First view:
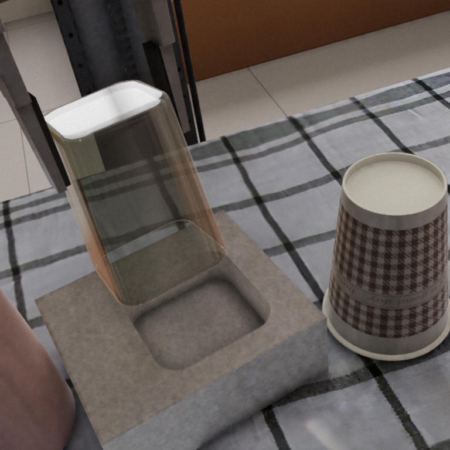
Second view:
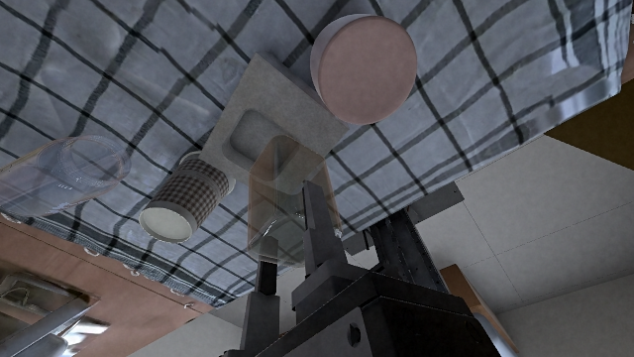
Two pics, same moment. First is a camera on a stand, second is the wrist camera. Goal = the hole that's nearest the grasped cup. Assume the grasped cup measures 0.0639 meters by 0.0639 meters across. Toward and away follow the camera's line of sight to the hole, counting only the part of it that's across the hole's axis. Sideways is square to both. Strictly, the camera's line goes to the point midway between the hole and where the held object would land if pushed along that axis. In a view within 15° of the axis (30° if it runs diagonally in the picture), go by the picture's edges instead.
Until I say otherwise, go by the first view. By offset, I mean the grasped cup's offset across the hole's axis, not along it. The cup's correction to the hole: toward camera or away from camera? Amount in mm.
Toward camera, 31 mm.
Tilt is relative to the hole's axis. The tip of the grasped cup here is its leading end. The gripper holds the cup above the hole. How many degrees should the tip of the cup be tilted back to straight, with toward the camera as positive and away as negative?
-12°
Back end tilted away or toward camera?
away
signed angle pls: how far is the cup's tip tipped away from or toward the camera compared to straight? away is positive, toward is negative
-12°
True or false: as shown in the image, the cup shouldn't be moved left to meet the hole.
True
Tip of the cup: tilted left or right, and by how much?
Right by 4°
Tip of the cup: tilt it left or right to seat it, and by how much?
Left by 4°
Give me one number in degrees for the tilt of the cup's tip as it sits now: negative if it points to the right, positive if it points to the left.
-4°
